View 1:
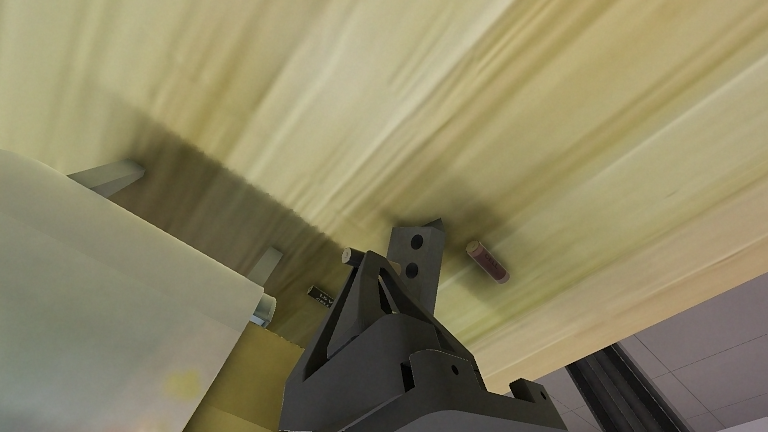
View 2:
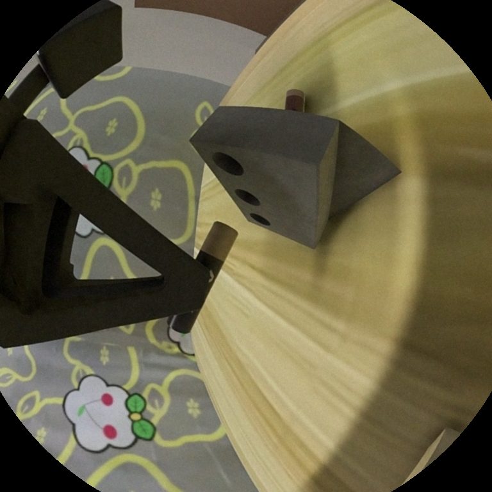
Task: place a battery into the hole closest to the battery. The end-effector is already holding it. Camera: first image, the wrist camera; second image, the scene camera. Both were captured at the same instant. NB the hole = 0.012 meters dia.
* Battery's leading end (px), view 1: [396, 270]
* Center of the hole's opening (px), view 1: [411, 270]
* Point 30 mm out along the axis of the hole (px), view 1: [383, 262]
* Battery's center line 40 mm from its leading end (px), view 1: [350, 256]
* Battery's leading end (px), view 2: [227, 227]
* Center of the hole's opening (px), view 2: [247, 197]
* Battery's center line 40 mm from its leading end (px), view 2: [181, 319]
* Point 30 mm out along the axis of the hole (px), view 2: [210, 262]
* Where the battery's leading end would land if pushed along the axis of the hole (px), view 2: [246, 194]
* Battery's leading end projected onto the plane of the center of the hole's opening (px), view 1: [410, 274]
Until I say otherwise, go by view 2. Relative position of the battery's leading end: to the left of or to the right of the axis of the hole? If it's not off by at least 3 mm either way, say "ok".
ok
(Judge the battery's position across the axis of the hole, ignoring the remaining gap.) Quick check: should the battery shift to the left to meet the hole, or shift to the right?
It should shift to the right.
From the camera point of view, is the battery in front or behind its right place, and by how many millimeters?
In front, 3 mm
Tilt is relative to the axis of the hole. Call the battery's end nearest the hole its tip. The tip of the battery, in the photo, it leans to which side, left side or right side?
left
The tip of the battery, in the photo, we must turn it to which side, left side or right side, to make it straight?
right
